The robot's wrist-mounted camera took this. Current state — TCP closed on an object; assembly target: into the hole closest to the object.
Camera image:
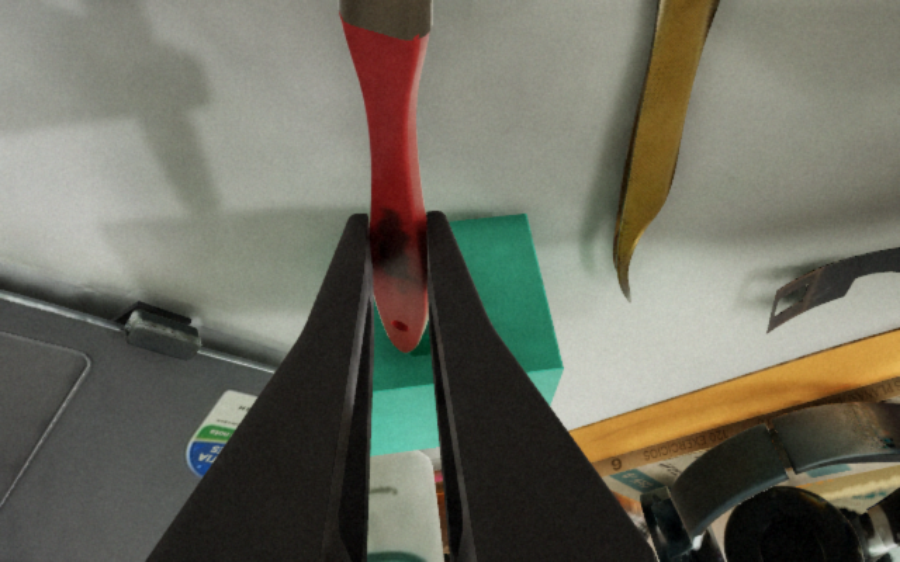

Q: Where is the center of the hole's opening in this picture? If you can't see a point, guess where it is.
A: (434, 343)

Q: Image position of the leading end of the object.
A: (406, 344)

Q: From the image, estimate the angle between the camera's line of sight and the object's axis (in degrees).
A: 25.9

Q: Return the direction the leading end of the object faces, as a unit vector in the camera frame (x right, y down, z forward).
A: [-0.02, 0.51, 0.86]

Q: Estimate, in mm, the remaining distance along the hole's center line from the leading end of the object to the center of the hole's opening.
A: 2 mm

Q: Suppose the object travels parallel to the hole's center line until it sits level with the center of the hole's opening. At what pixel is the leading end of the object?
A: (406, 348)

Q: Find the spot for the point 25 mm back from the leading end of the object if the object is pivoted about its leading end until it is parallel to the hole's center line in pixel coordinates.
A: (401, 294)

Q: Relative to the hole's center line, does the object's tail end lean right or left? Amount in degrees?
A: 0.6° right

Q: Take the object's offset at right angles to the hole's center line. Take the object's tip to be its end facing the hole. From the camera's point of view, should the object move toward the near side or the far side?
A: Toward the far side.

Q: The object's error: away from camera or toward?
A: Toward the camera.

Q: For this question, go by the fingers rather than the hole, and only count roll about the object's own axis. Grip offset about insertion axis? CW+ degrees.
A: +24.3°

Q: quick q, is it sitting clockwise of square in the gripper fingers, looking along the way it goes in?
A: yes

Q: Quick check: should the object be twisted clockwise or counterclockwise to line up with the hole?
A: counterclockwise

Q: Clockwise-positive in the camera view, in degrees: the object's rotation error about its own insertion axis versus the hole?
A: 29.2°

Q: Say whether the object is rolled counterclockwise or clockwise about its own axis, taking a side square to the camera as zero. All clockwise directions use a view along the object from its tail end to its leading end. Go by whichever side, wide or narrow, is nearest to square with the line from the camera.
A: clockwise
